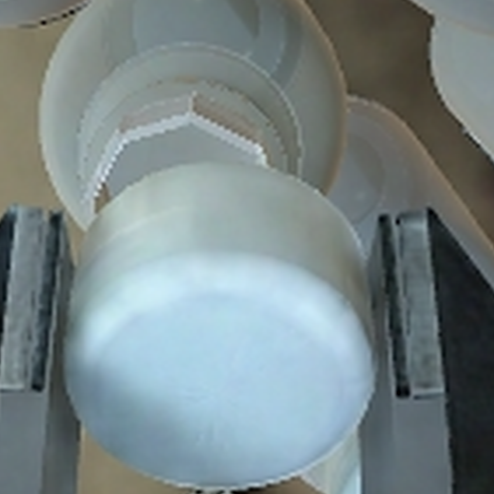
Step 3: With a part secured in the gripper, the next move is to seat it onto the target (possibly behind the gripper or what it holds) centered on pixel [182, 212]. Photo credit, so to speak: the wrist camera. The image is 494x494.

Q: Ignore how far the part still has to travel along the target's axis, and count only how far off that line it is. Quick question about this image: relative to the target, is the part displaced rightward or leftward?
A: It's displaced rightward.

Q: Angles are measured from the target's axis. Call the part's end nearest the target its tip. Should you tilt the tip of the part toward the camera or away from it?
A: away
